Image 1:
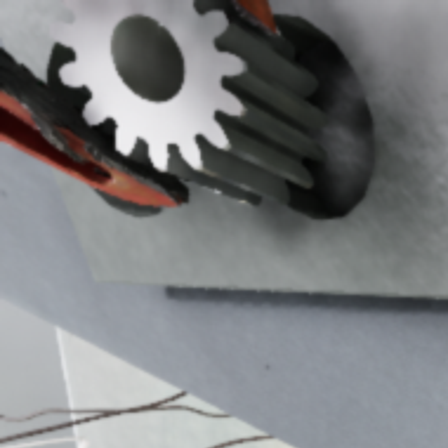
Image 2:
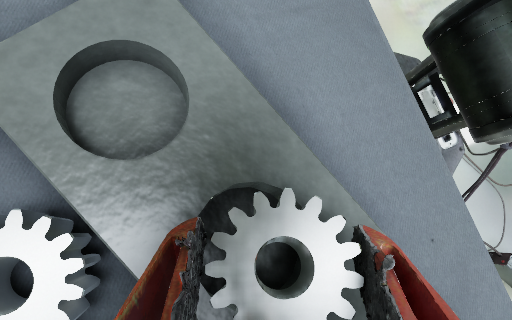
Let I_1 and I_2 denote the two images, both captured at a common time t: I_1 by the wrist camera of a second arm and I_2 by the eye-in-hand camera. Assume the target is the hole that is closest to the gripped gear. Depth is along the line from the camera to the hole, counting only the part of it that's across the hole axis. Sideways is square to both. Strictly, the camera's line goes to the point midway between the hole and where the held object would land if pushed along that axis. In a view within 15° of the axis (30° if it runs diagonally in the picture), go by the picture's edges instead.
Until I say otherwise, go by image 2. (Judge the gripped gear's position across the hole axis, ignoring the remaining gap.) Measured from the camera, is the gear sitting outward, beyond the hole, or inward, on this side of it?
Outward
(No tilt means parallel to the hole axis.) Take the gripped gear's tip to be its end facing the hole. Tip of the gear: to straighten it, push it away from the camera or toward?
Toward
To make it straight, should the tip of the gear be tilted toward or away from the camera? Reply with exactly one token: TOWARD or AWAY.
TOWARD
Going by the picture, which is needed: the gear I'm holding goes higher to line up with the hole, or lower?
higher
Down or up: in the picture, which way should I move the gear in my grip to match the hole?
up
